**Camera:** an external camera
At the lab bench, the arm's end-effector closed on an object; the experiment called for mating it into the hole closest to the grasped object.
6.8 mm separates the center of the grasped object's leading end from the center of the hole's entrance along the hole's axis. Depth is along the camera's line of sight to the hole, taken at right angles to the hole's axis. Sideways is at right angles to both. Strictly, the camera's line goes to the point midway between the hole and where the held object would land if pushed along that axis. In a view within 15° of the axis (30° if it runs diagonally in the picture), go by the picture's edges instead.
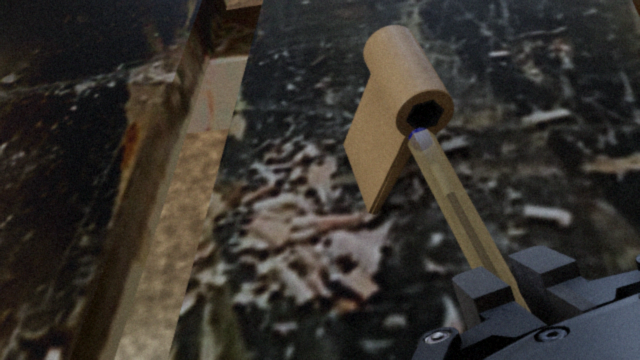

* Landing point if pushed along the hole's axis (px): (410,118)
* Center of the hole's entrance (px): (425,115)
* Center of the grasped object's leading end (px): (417,134)
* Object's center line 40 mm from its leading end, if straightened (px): (473,243)
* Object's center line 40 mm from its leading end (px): (481,253)

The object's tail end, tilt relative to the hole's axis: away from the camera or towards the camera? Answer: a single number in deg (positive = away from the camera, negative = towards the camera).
8

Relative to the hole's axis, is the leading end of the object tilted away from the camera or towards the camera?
Towards
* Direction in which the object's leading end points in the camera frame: [-0.28, -0.75, 0.60]
